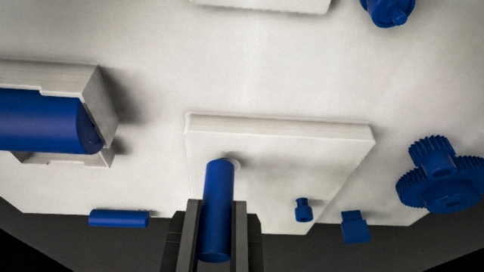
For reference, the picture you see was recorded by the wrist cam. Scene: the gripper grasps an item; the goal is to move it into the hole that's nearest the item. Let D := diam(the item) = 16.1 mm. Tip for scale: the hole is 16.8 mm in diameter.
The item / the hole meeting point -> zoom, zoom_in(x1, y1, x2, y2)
zoom_in(80, 72, 280, 272)
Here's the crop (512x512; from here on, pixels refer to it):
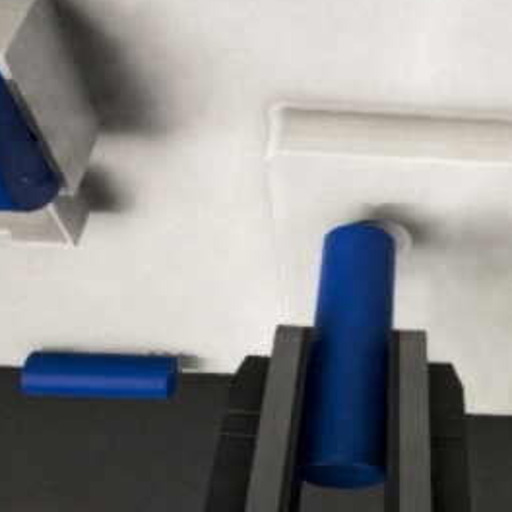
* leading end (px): (360, 242)
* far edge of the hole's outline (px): (374, 258)
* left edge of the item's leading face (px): (323, 240)
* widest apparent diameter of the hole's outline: 70 px
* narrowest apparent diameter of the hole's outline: 38 px
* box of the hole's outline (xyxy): [340, 220, 410, 257]
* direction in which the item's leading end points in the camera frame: [0.02, -0.78, 0.63]
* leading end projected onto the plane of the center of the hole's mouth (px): (361, 214)
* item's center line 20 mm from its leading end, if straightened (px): (354, 325)
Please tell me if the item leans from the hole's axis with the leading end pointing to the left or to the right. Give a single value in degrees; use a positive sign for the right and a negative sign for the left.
1
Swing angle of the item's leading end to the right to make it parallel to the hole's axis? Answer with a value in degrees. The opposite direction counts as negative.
-1
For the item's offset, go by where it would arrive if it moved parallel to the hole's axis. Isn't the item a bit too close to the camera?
Yes
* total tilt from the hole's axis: 1°
